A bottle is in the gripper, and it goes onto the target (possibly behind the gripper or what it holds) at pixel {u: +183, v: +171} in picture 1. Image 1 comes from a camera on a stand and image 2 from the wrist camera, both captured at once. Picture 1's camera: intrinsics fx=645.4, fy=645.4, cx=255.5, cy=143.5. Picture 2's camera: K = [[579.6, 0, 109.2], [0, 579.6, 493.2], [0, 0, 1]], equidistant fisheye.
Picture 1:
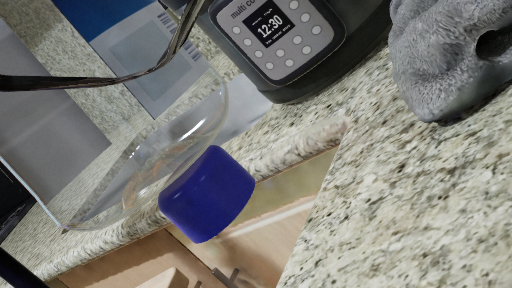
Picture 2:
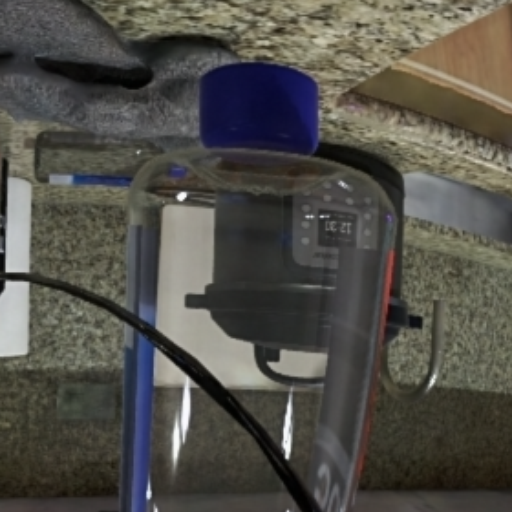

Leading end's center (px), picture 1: (166, 175)
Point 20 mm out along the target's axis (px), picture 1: (141, 132)
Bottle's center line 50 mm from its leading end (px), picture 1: (63, 57)
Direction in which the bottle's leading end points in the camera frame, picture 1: [0.63, 0.76, 0.18]
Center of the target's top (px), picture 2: (259, 153)
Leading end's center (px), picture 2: (260, 163)
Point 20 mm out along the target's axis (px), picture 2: (258, 226)
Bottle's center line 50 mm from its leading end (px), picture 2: (247, 359)
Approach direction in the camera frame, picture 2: [0.03, -0.95, -0.30]
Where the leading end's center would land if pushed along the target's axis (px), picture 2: (260, 144)
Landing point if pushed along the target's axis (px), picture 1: (177, 185)
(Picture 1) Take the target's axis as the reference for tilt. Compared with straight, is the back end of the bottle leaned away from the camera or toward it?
Away from the camera
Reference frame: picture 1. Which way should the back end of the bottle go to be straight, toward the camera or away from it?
Toward the camera, by 6°.
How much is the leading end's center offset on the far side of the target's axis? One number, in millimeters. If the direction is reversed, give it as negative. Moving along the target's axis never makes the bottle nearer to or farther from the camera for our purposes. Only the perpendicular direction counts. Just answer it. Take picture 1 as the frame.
-7
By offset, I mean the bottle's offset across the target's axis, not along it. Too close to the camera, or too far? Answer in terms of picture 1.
Too close.
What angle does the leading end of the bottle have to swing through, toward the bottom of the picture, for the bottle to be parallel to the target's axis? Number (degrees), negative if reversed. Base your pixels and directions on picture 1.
-6
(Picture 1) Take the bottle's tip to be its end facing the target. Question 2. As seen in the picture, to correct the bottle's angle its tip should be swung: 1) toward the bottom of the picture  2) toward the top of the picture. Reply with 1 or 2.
2
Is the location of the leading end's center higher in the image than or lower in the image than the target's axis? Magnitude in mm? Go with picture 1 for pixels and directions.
Lower, 5 mm
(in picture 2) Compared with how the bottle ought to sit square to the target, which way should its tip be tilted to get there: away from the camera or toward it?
Away from the camera
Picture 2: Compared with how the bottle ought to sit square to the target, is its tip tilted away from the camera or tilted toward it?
Toward it
